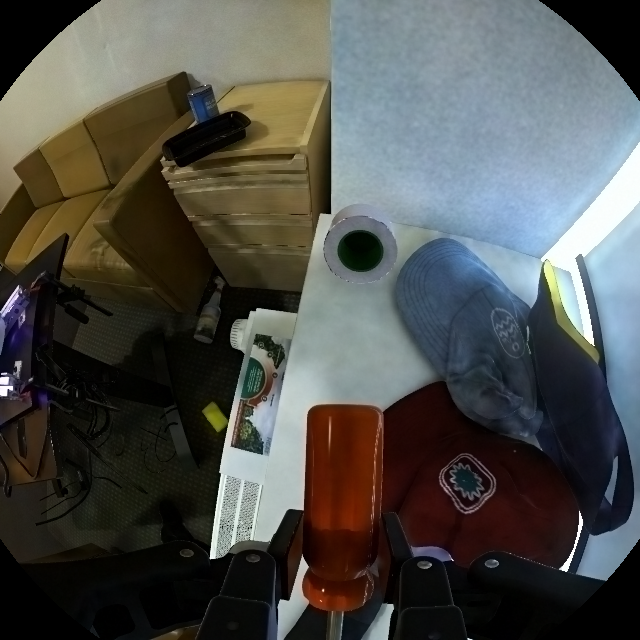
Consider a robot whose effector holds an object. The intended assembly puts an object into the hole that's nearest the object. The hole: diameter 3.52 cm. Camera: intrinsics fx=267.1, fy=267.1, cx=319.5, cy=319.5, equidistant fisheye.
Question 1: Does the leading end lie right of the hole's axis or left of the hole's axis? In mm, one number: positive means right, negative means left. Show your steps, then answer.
Leading end at (345, 405), hole at (360, 251)
Gap along the axis ≈ 151.7 mm
Pushed straight in, it lands at (358, 250)
Its miss has a component of 2.3 px left
Scale that way ≈ 1.18 px/mm
Offset = 2.3 / 1.18 = 1.9 mm
Answer: -1.9
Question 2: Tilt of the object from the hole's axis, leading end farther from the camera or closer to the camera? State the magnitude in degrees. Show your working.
If it were straight, the object would be seen about 56° from end-on
It's seen about 87° from end-on
Its back end leans 87 - 56 = 31° farther from the camera, so its leading end points closer to the camera
Answer: 31° closer
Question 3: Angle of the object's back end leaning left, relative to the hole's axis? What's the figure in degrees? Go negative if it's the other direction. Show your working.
Leading end at (345, 405)
50 mm back along its center line: (341, 525)
If it were straight, that would be at (328, 535)
The difference has a component of 12.0 px right
At about 2.92 px/mm, that's 12.0 / 2.92 = 4.1 mm
Its back end leans asin(4.1 / 50) = 5° that way, so its leading end points left
Answer: -5
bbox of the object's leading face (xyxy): [311, 403, 379, 406]
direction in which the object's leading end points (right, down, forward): [0.03, -0.93, 0.36]
